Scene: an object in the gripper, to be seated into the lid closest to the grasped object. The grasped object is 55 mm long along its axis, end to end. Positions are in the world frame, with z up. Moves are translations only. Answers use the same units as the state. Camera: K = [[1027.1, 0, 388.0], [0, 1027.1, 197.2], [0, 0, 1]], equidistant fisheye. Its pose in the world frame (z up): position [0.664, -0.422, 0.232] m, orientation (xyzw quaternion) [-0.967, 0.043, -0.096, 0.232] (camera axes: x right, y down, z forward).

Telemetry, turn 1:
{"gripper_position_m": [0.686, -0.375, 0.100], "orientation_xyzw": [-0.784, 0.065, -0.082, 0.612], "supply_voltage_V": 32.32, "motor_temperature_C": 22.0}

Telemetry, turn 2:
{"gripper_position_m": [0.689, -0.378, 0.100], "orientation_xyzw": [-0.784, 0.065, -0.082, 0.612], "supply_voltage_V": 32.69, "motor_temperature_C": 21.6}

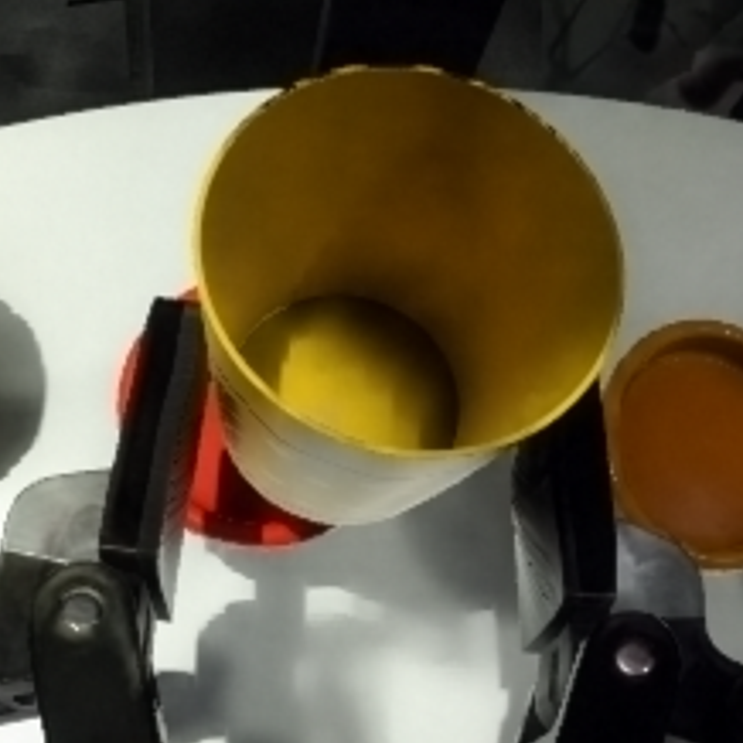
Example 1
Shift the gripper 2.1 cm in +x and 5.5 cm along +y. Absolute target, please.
[0.710, -0.323, 0.100]

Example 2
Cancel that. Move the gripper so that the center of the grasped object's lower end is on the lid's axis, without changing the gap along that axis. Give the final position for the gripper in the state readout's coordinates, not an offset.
[0.679, -0.369, 0.100]

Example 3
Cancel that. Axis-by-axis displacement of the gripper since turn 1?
[0.003, -0.003, 0.000]

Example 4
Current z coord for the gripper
0.100

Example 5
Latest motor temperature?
21.6 C
